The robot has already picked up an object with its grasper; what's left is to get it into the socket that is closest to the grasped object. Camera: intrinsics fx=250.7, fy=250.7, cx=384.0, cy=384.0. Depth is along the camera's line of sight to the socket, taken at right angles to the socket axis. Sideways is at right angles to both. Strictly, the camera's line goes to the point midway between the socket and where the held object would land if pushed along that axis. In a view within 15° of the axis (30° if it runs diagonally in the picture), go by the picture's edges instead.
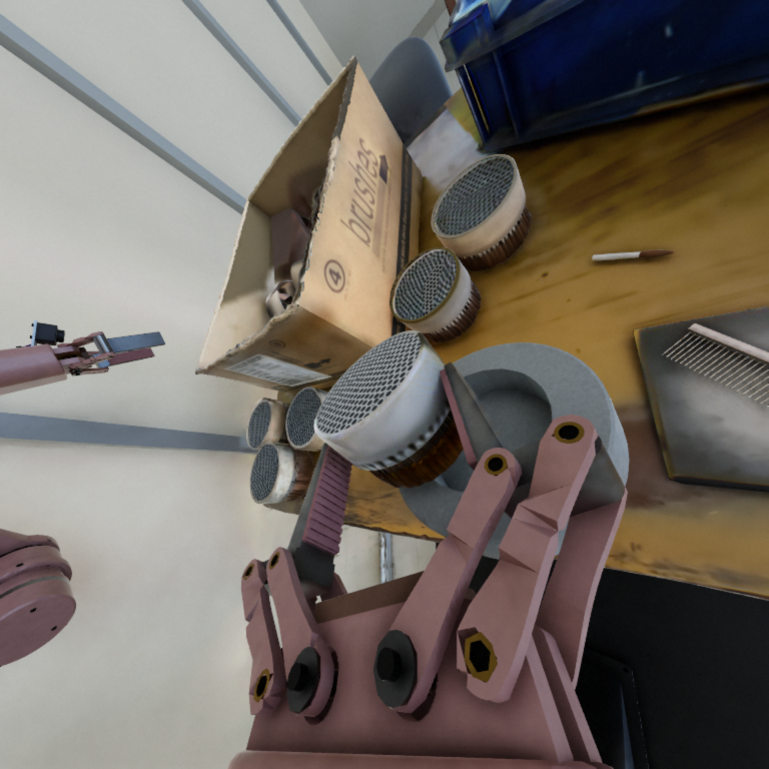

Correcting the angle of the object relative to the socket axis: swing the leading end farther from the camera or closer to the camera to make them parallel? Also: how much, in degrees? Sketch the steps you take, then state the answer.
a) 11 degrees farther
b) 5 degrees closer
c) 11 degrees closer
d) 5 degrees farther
Leading end at (420, 435)
50 mm back along its center line: (372, 386)
If it were straight, that would be at (369, 394)
The difference has a component of 3.5 px farther from the camera
At about 0.8 px/mm, that's 3.5 / 0.8 = 4.4 mm
Its tail end leans asin(4.4 / 50) = 5° that way, so its leading end points closer to the camera
=> d

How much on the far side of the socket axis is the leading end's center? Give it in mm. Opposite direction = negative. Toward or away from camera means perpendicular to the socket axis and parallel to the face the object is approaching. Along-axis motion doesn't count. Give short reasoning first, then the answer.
Leading end at (420, 435), socket at (473, 423)
Gap along the axis ≈ 4.8 mm
Pushed straight in, it lands at (424, 439)
Its miss has a component of 25.0 px farther from the camera
Scale that way ≈ 1.18 px/mm
Offset = 25.0 / 1.18 = 21.2 mm
=> 21.2

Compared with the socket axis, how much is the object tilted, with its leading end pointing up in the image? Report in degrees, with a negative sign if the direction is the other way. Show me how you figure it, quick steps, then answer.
Leading end at (420, 435)
50 mm back along its center line: (372, 386)
If it were straight, that would be at (369, 394)
The difference has a component of 7.3 px up in the image
At about 1.72 px/mm, that's 7.3 / 1.72 = 4.2 mm
Its tail end leans asin(4.2 / 50) = 5° that way, so its leading end points down in the image
=> -5

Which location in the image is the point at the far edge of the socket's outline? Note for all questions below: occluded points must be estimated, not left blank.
(437, 396)

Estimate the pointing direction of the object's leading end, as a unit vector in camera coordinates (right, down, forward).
[0.63, 0.67, 0.40]

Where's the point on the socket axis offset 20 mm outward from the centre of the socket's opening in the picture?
(456, 405)
